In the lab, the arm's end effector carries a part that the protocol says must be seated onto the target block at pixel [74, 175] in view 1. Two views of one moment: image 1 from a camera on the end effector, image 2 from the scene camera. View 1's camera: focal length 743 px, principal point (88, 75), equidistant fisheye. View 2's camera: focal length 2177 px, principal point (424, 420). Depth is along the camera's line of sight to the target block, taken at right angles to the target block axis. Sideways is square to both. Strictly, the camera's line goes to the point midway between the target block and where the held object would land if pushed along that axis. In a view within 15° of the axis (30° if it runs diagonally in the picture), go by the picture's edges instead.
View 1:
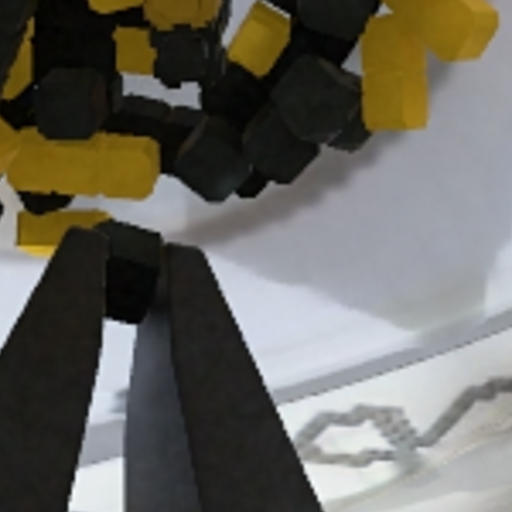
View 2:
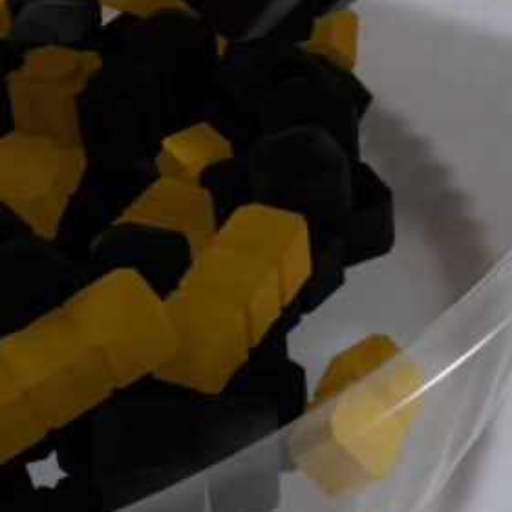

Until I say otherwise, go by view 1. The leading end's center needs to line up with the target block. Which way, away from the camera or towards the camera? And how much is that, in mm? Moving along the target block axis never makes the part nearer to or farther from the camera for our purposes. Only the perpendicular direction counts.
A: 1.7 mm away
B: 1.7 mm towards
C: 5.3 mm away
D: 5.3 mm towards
C
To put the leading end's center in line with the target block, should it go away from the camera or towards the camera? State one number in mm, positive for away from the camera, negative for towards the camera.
5.3
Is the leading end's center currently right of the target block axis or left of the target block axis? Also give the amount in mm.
9.5 mm right
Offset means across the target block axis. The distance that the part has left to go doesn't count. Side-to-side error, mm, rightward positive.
9.5 mm
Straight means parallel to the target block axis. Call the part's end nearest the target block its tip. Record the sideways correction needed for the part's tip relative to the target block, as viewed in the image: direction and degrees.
Right, 15°
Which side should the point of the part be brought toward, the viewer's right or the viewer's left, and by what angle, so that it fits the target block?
The viewer's right, 15°
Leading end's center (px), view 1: (120, 254)
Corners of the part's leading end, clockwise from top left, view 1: (98, 214), (170, 235), (142, 290), (72, 272)
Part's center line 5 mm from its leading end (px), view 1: (122, 283)
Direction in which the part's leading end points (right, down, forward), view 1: [0.01, -0.41, 0.91]
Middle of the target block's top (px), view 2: (226, 265)
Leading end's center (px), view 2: (256, 28)
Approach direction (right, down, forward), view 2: [0.04, 0.74, 0.67]
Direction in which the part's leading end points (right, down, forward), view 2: [-0.14, 0.85, 0.51]
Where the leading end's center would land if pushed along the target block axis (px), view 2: (273, 197)
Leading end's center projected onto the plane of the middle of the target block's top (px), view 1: (152, 177)
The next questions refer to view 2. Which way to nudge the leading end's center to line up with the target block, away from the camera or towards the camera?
Towards
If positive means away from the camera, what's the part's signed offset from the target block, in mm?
+9.7 mm
